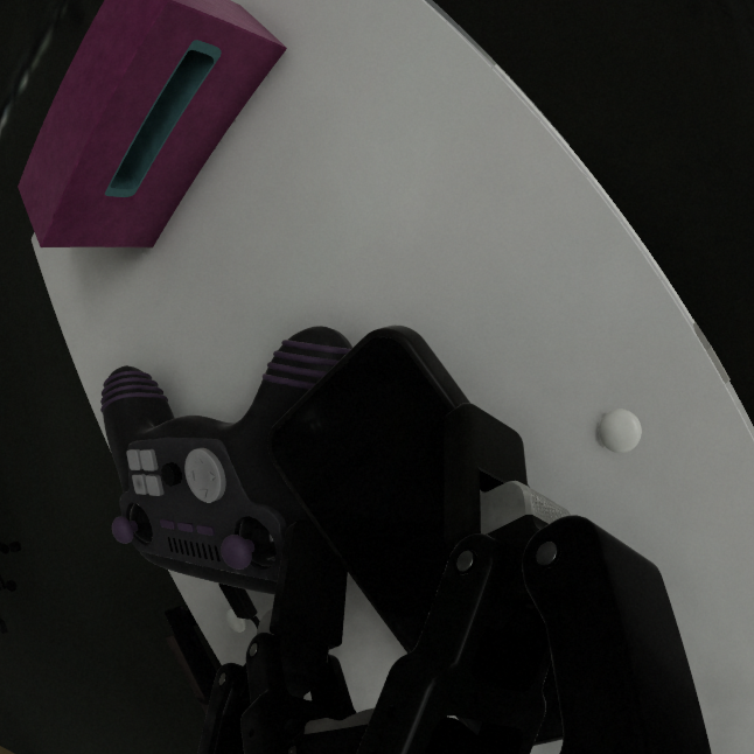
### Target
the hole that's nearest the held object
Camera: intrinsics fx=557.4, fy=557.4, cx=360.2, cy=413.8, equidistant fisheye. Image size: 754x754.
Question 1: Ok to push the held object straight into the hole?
Not yet. Swing the held object's back end 5 deg to the near side, pivoting on its leading end. Turn it 4 deg clockwise, as seen from its back end. Shift the held object 2.7 mm right and 8.0 mm to the far side. Then push it straight in.
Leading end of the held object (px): x=322, y=381
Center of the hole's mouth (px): x=159, y=124
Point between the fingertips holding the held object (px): x=392, y=470
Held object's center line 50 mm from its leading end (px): x=420, y=520
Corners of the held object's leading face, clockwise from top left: x=263, y=433, x=374, y=324, x=393, y=319, x=282, y=425
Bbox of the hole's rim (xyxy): [109, 48, 217, 190]
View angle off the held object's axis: 78 deg
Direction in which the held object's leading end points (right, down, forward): [-0.57, -0.81, 0.11]
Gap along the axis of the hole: 136.2 mm
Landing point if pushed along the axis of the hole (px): x=146, y=116
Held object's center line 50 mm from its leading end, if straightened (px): x=418, y=523
